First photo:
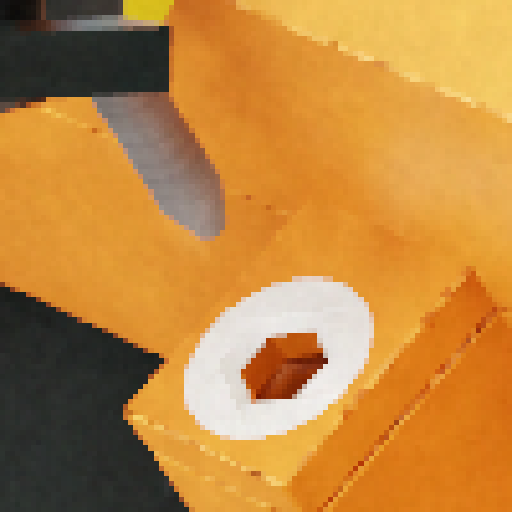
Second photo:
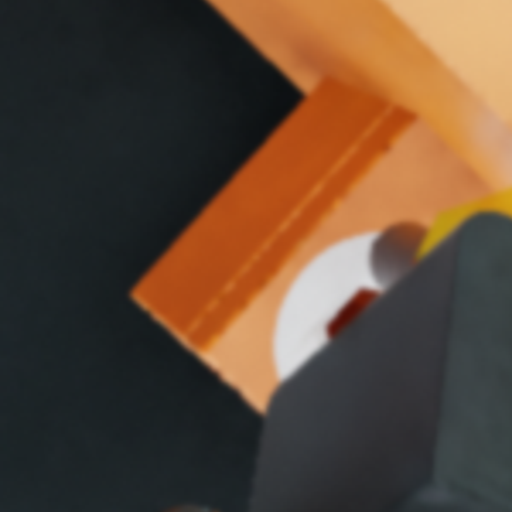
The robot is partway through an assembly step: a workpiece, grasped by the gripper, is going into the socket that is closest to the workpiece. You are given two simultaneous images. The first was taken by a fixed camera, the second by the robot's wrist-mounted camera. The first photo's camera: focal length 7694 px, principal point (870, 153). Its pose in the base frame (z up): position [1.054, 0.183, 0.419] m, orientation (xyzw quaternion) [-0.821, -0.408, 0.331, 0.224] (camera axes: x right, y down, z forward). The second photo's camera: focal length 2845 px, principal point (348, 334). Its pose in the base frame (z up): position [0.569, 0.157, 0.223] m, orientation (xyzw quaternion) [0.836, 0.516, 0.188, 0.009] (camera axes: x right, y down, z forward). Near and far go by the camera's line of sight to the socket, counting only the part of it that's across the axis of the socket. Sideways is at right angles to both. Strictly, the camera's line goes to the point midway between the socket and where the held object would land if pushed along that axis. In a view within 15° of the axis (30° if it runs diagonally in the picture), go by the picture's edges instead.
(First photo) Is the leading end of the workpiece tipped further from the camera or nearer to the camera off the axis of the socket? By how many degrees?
1° nearer

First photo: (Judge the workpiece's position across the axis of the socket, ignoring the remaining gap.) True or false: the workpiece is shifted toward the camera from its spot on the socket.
False

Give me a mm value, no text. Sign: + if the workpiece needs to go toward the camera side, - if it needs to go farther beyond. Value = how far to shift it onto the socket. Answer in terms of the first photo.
7.8
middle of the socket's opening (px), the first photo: (277, 358)
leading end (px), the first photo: (213, 229)
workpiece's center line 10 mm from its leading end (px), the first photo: (157, 139)
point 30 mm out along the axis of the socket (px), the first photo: (102, 95)
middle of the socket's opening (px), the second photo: (378, 339)
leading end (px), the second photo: (385, 250)
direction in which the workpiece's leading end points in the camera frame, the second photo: [-0.31, -0.18, 0.93]
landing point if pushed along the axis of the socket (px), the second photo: (352, 231)
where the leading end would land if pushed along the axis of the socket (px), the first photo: (253, 290)

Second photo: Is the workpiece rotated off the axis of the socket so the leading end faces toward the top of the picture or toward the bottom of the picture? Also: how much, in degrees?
2° down
